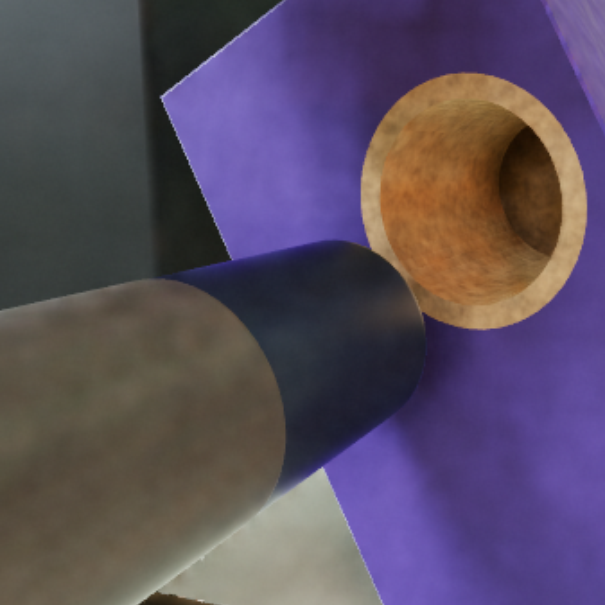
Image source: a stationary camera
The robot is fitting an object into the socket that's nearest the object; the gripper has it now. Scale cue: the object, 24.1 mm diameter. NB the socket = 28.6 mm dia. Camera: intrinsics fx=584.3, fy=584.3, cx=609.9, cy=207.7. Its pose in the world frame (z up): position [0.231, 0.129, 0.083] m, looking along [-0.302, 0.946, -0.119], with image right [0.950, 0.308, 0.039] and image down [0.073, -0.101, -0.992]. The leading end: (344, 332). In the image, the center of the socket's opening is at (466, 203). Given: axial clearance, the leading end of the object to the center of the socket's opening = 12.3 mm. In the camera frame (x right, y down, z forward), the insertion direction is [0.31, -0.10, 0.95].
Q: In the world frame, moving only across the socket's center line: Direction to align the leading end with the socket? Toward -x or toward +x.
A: +x
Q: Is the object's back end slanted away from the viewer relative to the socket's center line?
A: no
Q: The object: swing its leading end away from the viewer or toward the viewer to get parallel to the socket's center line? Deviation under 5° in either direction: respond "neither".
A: neither
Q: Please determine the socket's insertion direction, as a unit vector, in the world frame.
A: [0.00, 1.00, 0.00]
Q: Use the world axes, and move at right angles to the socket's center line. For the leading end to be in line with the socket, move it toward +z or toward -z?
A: +z
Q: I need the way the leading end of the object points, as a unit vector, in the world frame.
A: [-0.06, 1.00, 0.00]
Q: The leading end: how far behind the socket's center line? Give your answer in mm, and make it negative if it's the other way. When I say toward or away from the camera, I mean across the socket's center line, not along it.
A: +15
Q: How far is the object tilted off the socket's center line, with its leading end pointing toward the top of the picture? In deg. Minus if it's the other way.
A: +1
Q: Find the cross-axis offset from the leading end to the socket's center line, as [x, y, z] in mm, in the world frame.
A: [9.8, 0.0, 15.9]
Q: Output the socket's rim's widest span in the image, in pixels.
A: 208 px
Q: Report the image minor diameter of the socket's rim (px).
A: 180 px
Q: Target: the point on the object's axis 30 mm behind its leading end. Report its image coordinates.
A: (74, 455)
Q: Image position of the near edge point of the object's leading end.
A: (423, 310)
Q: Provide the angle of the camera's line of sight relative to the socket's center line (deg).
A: 32°
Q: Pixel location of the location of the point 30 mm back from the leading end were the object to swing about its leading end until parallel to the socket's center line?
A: (58, 449)
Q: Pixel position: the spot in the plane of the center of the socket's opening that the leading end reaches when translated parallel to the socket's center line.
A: (406, 307)
